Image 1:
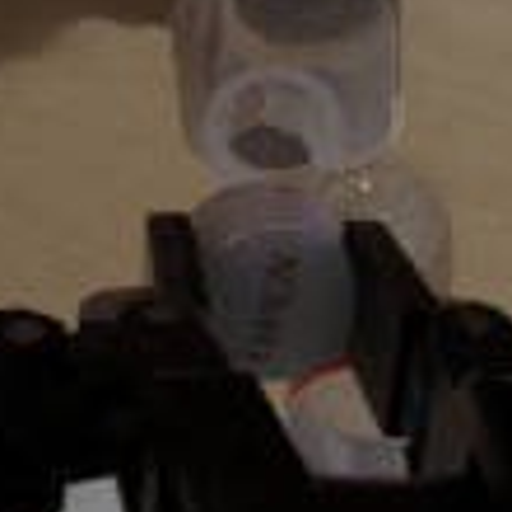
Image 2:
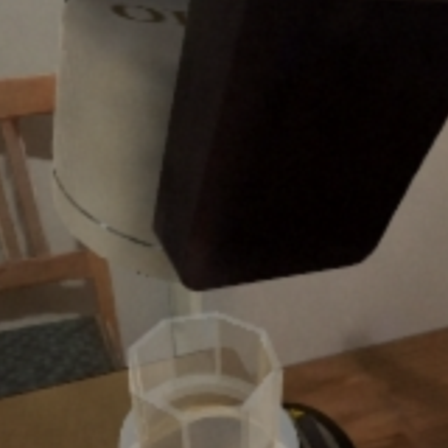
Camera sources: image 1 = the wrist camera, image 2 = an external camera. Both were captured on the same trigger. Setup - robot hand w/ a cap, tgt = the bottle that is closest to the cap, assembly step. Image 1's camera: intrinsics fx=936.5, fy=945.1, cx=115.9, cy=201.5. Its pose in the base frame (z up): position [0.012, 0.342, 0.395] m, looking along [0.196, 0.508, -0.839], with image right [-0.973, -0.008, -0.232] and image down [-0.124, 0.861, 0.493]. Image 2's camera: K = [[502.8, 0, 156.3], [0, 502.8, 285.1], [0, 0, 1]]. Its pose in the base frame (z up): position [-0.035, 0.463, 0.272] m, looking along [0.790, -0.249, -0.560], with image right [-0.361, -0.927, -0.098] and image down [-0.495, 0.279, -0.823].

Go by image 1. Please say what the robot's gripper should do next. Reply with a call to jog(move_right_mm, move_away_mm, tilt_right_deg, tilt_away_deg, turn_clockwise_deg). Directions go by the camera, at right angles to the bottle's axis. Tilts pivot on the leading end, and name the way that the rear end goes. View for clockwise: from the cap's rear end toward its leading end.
jog(-1.6, -2.5, -12, 11, 0)
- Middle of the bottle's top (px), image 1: [264, 171]
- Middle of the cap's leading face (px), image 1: [255, 257]
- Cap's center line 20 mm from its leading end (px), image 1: [272, 305]
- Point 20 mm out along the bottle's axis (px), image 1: [254, 219]
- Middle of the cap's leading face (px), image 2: [177, 201]
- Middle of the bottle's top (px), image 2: [201, 359]
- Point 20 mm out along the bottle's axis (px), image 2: [195, 254]
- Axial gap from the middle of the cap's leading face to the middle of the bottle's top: 29.4 mm
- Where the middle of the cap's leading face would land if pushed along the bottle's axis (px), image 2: [190, 370]
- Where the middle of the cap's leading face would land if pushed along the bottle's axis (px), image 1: [269, 183]

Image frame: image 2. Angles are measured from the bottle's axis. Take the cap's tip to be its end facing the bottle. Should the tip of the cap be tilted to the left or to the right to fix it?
The tip should be tilted to the right.

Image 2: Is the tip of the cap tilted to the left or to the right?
The tip is tilted to the left.
